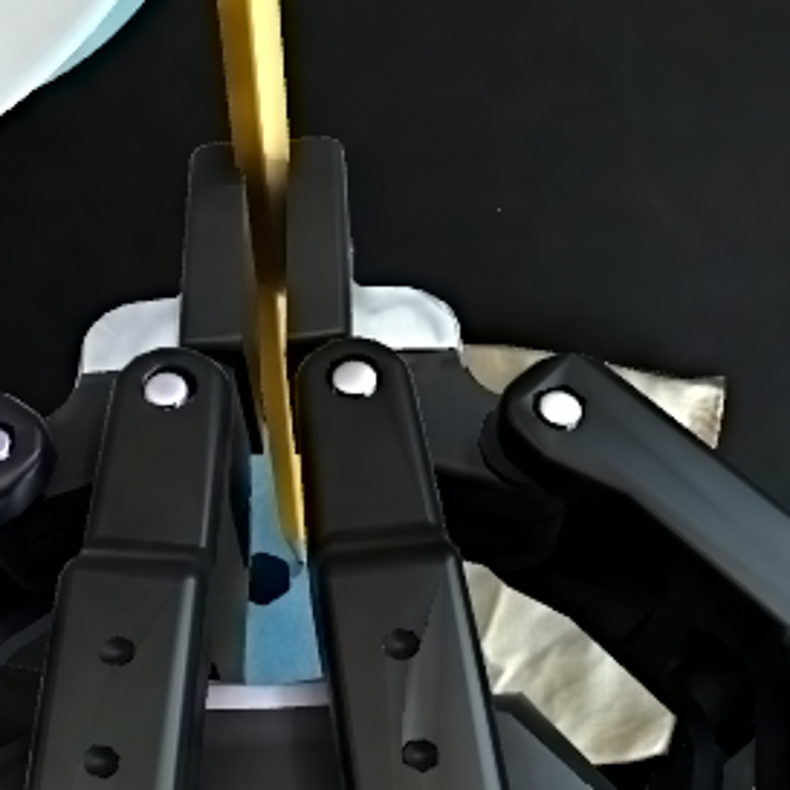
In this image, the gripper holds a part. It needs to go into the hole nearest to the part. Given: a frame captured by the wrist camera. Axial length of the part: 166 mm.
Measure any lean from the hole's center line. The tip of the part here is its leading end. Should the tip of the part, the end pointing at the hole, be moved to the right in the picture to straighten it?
Yes
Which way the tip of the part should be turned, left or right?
It should be turned to the right.
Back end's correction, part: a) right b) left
b
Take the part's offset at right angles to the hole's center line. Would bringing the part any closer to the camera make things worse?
No
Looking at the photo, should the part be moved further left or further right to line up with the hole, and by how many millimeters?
Further left, 8.5 mm
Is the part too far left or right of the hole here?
right
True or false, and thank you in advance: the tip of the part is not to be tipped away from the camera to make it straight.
False
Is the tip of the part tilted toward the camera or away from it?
toward
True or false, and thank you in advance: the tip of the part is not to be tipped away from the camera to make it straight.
False
